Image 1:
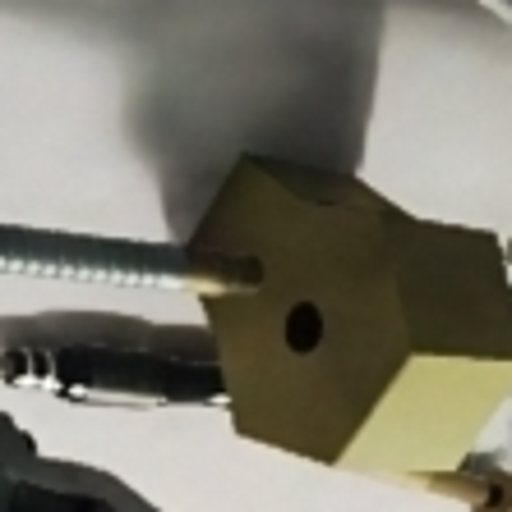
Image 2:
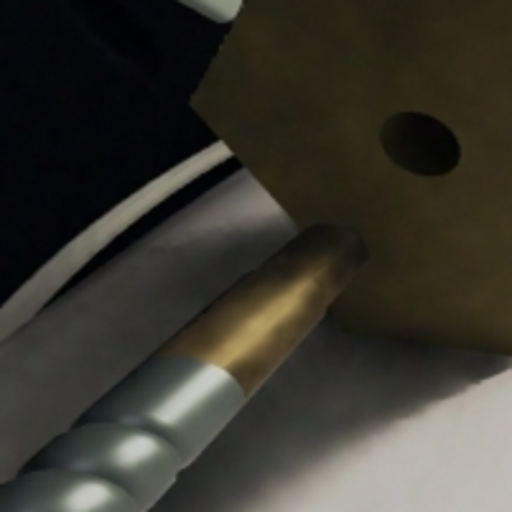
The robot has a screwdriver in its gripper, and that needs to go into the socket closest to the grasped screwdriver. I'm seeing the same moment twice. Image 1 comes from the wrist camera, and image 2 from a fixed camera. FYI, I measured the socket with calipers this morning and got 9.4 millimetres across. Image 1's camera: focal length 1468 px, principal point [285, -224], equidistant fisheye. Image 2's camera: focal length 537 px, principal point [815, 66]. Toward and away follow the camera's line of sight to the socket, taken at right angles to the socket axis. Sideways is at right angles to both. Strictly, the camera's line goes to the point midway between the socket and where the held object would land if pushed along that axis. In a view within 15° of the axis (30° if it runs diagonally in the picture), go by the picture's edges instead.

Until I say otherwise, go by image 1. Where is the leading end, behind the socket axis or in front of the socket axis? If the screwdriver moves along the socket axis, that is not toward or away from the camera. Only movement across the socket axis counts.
behind
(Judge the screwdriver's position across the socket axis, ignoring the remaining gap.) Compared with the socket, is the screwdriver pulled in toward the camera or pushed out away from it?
Pushed out
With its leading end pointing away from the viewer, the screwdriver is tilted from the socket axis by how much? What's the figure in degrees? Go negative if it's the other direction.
-1.1
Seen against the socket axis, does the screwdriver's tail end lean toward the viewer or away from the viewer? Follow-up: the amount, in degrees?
1.1° away
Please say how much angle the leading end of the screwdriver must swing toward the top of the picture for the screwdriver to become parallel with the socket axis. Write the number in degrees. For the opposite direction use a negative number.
-2.6
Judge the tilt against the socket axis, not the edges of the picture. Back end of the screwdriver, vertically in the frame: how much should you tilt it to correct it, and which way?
2.6°, up
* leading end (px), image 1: [255, 275]
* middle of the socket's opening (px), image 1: [303, 328]
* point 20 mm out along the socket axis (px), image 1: [215, 317]
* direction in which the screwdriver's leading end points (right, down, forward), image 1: [0.75, 0.28, 0.60]
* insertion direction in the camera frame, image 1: [0.73, 0.33, 0.60]
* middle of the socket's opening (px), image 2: [420, 145]
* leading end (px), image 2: [341, 240]
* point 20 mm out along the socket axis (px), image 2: [278, 266]
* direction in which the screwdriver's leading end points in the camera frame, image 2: [-0.08, -0.42, 0.91]
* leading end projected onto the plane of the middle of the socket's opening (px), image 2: [390, 195]
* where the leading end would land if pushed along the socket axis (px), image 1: [290, 280]
